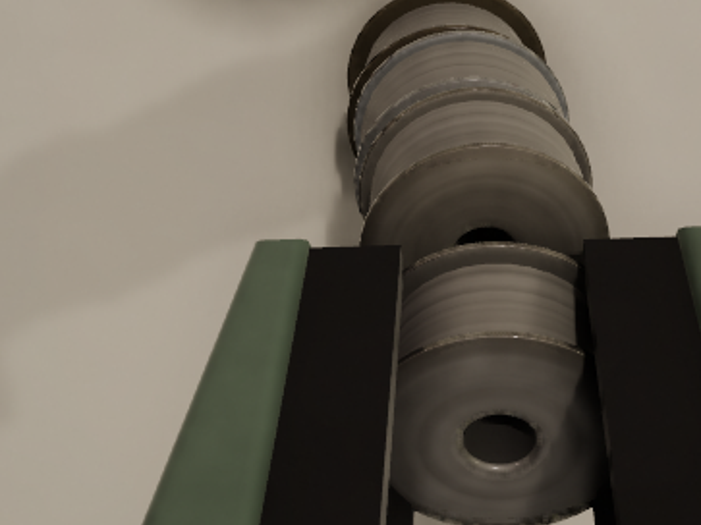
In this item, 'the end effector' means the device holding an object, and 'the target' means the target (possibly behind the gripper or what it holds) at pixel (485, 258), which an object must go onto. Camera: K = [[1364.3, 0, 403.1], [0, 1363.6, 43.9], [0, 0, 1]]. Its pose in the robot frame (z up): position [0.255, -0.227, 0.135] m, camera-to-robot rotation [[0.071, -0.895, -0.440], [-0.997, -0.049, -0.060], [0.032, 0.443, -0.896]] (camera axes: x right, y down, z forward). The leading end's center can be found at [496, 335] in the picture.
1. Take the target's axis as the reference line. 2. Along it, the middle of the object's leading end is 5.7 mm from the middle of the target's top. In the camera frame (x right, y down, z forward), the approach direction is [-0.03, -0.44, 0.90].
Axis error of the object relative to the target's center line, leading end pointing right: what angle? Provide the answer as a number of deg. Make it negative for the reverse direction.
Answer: 5

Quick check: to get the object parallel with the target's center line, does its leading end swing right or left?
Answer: left

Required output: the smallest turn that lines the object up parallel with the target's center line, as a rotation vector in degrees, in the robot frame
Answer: [3, 7, 0]

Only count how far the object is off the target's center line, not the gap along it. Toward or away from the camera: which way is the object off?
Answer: Away from the camera

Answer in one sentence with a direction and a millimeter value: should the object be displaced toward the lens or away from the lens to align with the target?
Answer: It should be displaced 3.9 mm toward the lens.

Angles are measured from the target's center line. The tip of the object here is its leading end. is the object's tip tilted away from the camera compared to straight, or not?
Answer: no

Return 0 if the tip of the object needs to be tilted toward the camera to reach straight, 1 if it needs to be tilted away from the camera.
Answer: 1

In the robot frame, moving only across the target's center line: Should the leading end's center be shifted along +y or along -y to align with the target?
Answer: +y

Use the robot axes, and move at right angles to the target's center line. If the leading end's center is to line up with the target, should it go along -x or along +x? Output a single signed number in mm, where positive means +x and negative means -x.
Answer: 3.8

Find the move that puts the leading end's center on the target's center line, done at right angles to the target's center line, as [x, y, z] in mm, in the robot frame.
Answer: [3.8, 0.8, 0.0]
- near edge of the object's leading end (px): [480, 236]
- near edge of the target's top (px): [469, 150]
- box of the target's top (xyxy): [360, 149, 611, 359]
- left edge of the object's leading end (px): [367, 345]
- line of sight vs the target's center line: 36 degrees
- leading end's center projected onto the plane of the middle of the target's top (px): [490, 294]
